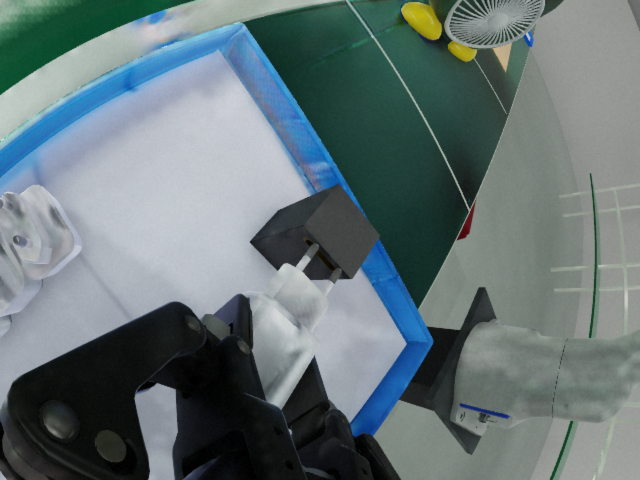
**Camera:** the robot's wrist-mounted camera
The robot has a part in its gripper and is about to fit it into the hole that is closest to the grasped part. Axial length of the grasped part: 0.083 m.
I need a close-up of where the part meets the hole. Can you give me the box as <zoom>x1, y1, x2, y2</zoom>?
<zoom>210, 160, 390, 340</zoom>
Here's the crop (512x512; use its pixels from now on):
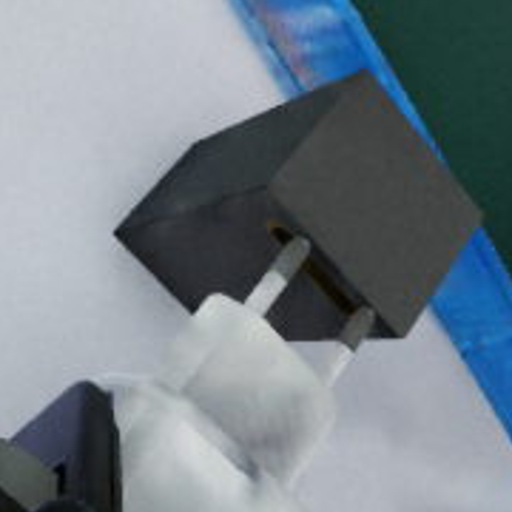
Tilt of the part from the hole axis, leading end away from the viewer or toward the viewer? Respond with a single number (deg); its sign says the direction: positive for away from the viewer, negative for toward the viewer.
1
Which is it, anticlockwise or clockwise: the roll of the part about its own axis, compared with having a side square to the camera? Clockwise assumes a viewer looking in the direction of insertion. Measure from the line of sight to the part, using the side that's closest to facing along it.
clockwise
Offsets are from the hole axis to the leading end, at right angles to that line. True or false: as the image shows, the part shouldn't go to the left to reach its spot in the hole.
False
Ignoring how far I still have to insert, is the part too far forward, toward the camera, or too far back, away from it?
It's too far forward.
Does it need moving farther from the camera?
Yes.
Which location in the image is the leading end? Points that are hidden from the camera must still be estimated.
[338, 275]
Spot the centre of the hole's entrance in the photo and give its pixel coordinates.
[315, 272]
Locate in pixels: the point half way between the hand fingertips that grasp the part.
[149, 500]
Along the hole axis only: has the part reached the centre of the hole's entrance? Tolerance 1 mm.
yes
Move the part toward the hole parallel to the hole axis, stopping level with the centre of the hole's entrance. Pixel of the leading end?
[340, 273]
